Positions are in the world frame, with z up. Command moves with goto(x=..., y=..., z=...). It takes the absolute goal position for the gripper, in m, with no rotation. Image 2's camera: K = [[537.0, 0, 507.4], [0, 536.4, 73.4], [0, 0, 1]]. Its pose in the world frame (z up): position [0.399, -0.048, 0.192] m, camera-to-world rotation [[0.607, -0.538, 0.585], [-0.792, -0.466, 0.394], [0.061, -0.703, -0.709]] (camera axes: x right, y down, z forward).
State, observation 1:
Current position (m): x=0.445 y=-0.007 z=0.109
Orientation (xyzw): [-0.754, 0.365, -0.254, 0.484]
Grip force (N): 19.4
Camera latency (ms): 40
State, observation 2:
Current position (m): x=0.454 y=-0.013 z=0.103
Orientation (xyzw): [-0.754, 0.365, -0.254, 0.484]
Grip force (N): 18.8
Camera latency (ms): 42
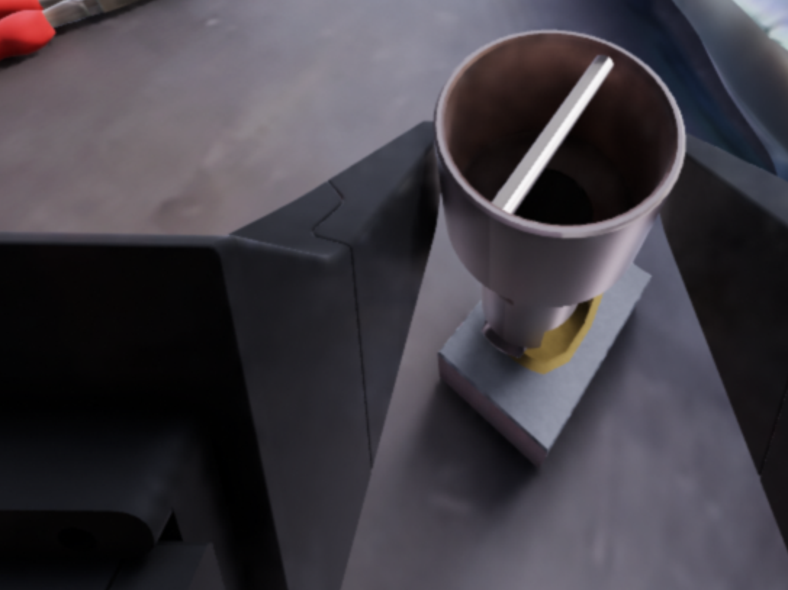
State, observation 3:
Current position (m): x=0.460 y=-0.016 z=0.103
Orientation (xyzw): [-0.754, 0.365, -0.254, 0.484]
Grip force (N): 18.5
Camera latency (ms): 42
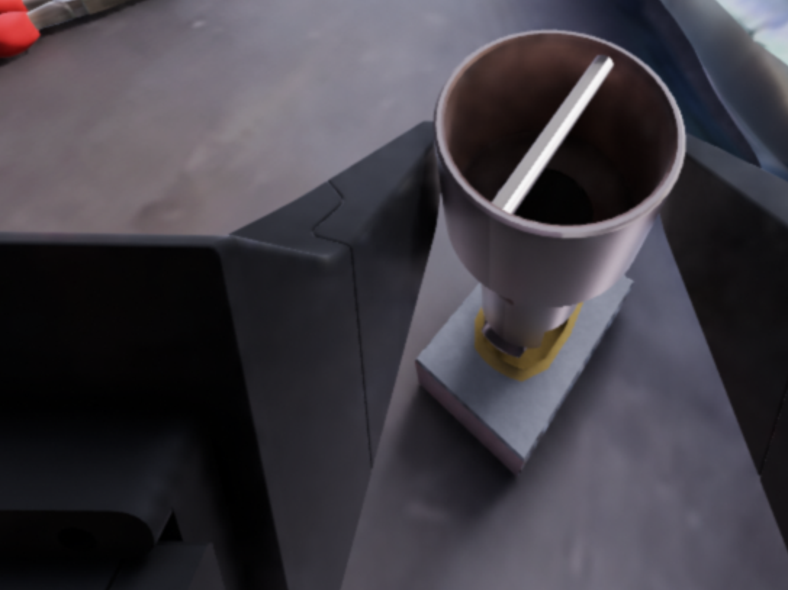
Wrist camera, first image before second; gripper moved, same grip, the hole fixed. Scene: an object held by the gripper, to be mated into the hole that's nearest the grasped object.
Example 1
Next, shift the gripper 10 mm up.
goto(x=0.460, y=-0.016, z=0.113)
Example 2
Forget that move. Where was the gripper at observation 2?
x=0.454 y=-0.013 z=0.103
